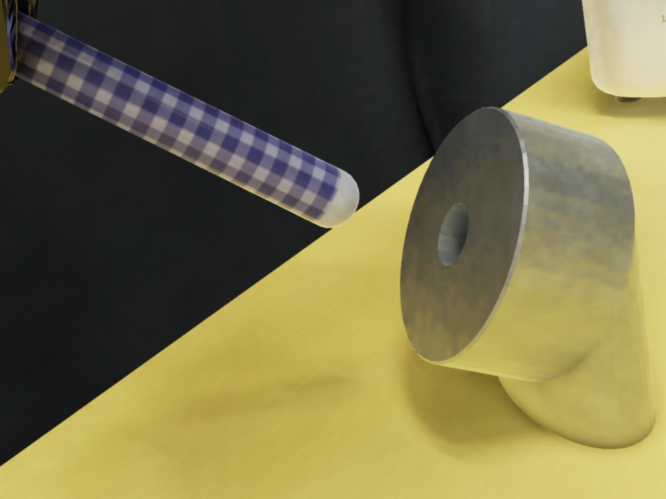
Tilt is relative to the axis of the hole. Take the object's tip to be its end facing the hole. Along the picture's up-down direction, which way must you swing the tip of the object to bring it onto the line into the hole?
Upward
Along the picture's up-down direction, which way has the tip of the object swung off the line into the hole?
Downward
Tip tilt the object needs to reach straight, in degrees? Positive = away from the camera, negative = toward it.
-5°
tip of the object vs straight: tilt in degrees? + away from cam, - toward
+5°
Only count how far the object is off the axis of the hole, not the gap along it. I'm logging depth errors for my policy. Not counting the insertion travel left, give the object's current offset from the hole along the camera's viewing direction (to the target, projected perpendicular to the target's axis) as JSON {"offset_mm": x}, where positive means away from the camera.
{"offset_mm": 10}
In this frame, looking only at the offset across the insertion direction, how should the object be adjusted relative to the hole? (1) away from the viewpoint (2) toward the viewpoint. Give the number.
2
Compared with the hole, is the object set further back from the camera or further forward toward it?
Further back
